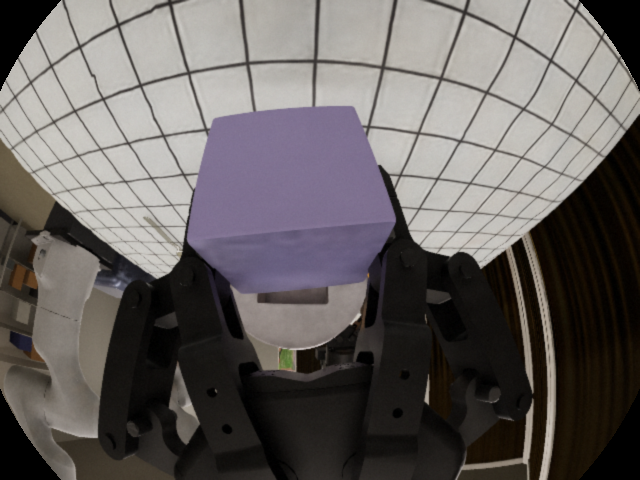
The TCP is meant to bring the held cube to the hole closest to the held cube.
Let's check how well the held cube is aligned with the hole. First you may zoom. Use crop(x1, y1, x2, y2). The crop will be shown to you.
crop(170, 120, 500, 450)
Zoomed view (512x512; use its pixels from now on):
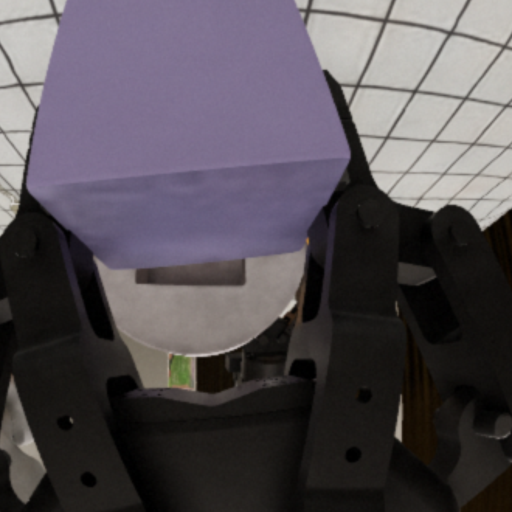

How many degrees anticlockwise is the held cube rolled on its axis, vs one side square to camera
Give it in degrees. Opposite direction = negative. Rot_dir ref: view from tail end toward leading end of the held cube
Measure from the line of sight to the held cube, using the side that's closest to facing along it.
-1

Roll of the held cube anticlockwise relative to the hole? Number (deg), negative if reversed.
+7

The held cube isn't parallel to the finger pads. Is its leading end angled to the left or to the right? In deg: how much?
0°

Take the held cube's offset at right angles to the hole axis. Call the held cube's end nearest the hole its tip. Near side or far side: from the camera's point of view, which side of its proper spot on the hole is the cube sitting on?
Near side

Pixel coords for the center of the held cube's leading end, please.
(197, 184)

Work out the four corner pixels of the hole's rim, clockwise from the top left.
(143, 190), (244, 191), (245, 286), (134, 283)

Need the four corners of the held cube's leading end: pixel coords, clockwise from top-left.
(112, 126), (271, 111), (301, 253), (109, 272)

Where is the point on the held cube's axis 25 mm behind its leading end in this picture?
(192, 132)

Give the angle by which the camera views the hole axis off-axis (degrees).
20

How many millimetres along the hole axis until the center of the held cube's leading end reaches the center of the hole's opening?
81.3 mm

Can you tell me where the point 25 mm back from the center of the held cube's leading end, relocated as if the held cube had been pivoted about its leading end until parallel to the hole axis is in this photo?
(191, 132)

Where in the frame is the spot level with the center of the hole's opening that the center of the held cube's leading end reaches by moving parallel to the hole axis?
(206, 261)

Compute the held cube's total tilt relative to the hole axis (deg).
0
